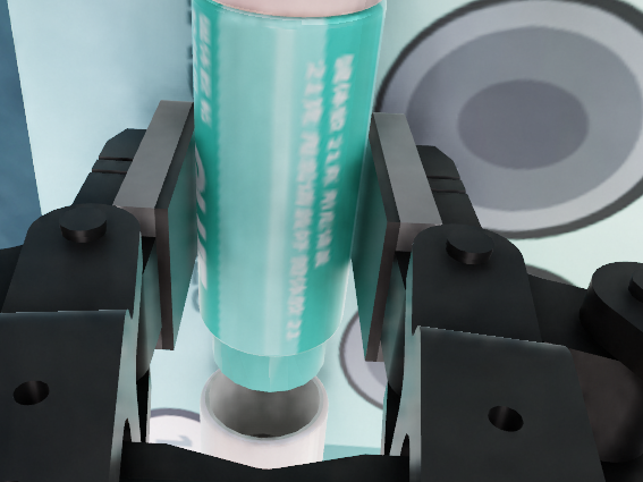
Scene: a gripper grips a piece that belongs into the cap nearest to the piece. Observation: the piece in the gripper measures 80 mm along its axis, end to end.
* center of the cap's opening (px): [264, 396]
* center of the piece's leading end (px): [269, 350]
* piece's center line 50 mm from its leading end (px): [283, 98]
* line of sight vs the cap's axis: 46°
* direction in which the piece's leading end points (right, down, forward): [-0.05, 0.78, 0.62]

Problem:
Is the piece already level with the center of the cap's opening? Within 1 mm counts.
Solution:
no
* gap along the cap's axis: 14.1 mm
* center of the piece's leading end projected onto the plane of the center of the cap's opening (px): [266, 404]
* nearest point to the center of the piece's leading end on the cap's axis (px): [266, 341]

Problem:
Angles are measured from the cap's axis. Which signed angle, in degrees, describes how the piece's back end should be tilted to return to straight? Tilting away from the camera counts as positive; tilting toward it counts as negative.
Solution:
+4°

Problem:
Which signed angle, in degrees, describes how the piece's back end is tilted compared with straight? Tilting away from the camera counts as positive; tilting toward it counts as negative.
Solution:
-4°

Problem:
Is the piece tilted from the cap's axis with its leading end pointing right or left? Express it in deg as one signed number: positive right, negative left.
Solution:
-1

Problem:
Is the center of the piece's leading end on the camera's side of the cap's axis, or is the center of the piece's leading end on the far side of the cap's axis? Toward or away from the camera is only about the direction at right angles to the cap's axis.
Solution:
camera's side
